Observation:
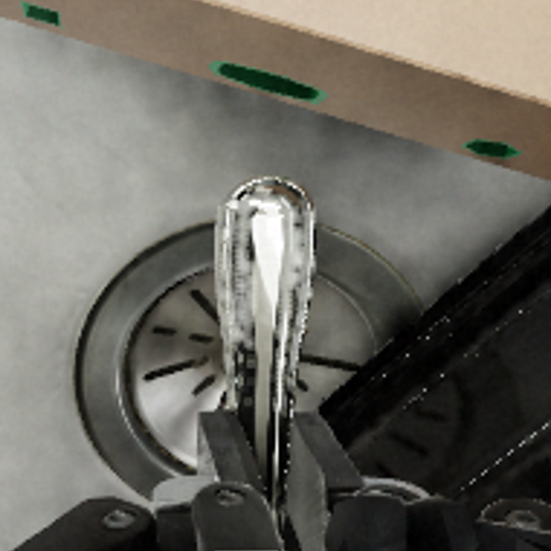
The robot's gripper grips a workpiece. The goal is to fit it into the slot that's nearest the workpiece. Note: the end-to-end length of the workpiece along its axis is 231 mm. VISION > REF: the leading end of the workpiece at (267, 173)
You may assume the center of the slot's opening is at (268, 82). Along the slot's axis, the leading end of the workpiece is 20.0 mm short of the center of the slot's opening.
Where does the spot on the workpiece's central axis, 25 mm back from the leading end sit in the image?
(263, 294)

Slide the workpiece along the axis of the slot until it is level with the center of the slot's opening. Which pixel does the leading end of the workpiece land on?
(294, 80)

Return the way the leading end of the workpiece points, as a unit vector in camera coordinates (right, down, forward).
[0.01, -0.99, -0.11]

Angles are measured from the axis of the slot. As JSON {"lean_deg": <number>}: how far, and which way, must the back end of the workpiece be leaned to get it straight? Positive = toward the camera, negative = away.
{"lean_deg": 8}

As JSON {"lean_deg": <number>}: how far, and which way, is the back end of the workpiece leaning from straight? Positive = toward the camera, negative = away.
{"lean_deg": -8}

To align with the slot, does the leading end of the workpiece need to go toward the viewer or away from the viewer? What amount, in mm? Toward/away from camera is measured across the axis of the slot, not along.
Away, 5 mm

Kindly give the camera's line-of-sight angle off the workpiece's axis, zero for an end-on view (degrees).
86°

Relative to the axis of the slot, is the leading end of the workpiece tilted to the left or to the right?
Left

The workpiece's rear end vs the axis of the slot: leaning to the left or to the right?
Right

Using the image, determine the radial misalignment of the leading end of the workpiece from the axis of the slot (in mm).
7 mm

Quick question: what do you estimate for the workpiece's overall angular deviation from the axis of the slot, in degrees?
17°
